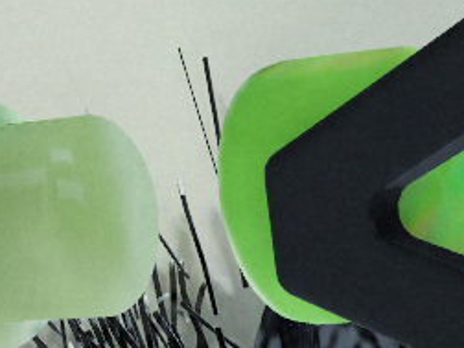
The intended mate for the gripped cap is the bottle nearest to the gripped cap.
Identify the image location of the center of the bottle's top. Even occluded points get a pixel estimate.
(100, 214)
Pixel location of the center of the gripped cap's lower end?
(294, 192)
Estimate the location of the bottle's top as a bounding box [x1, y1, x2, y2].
[36, 114, 160, 317]
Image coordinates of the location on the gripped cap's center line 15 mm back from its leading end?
(406, 177)
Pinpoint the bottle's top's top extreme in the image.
(89, 113)
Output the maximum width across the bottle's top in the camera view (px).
203 px
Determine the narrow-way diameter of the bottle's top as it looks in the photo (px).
122 px
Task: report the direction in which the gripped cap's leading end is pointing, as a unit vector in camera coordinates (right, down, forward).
[-0.74, 0.19, 0.64]
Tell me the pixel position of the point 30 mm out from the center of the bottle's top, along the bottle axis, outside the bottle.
(312, 192)
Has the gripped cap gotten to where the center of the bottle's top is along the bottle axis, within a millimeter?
no
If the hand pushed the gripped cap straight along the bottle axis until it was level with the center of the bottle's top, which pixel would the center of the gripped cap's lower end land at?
(121, 210)
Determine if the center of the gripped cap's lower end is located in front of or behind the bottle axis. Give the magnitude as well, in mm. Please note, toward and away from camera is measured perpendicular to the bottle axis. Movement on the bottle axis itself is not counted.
behind, 4.3 mm
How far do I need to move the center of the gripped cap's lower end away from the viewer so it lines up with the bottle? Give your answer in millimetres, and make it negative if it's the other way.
-4.3
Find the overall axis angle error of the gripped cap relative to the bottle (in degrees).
1.6°
